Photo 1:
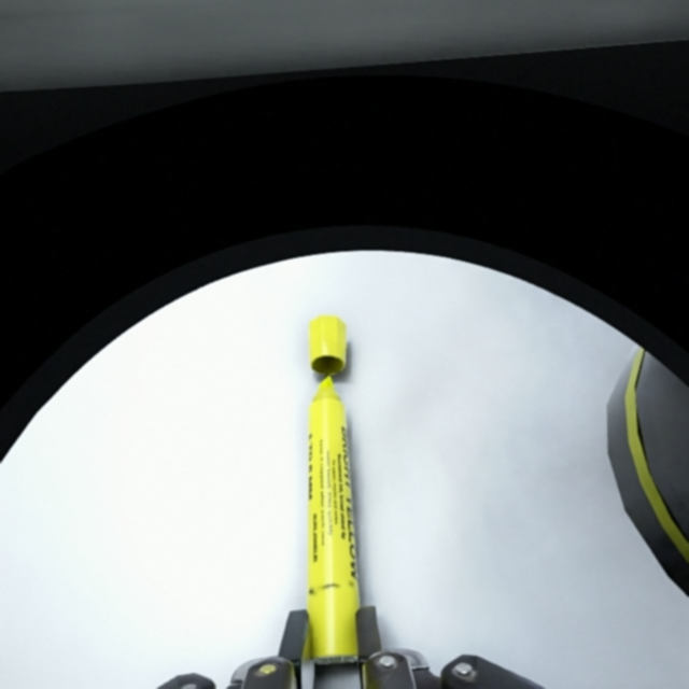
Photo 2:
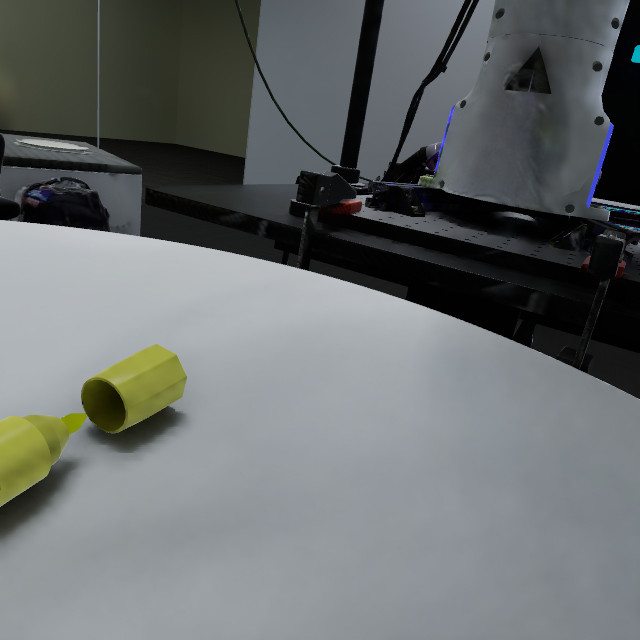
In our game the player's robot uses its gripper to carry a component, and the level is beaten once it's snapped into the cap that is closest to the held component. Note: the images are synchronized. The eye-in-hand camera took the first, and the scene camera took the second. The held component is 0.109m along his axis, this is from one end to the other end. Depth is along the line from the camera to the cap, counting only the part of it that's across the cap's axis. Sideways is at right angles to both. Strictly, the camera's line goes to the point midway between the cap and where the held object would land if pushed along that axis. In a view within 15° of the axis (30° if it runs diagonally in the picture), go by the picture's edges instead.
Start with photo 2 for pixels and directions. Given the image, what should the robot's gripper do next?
It's lined up and straight, so guide it straight in.
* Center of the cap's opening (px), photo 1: (327, 365)
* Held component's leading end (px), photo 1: (326, 377)
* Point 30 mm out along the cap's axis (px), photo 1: (328, 422)
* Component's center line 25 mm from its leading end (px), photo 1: (328, 426)
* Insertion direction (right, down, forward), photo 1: [-0.03, -0.79, 0.61]
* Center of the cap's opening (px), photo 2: (103, 405)
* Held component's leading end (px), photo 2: (81, 417)
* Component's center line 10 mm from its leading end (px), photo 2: (48, 435)
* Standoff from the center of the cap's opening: 6.8 mm
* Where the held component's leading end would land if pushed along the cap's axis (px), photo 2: (102, 405)
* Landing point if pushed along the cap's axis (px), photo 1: (326, 365)
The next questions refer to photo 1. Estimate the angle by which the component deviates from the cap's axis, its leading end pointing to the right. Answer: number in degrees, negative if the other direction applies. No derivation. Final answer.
-1
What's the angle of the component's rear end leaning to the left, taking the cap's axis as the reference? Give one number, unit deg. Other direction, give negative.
-1
